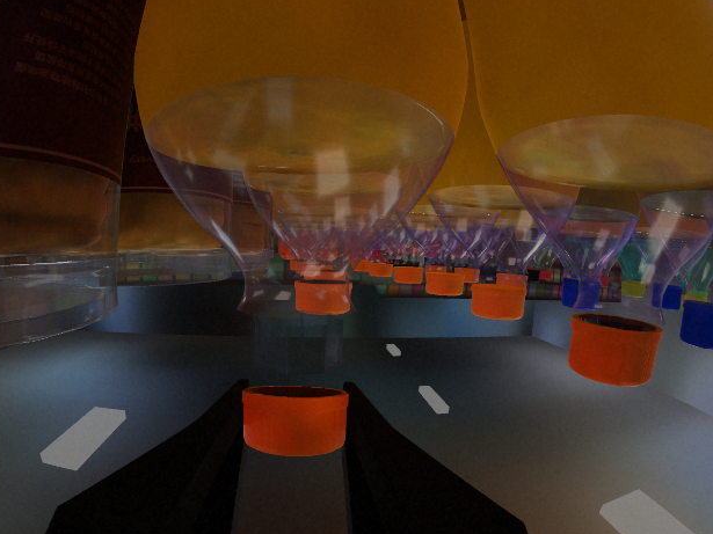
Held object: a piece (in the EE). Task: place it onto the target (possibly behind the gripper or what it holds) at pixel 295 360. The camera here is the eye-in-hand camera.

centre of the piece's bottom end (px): (295, 391)
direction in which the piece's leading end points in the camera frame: [0.03, -0.99, 0.13]
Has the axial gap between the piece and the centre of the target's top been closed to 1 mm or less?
no
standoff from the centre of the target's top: 9.6 mm
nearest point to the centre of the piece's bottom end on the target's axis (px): (295, 391)
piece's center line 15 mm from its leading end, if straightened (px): (295, 435)
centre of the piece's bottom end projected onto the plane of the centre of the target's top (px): (295, 360)
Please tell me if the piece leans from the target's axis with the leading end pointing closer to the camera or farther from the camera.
farther
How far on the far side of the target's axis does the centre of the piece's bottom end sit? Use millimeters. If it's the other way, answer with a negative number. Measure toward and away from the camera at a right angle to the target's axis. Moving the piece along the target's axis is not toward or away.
0.3
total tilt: 16°
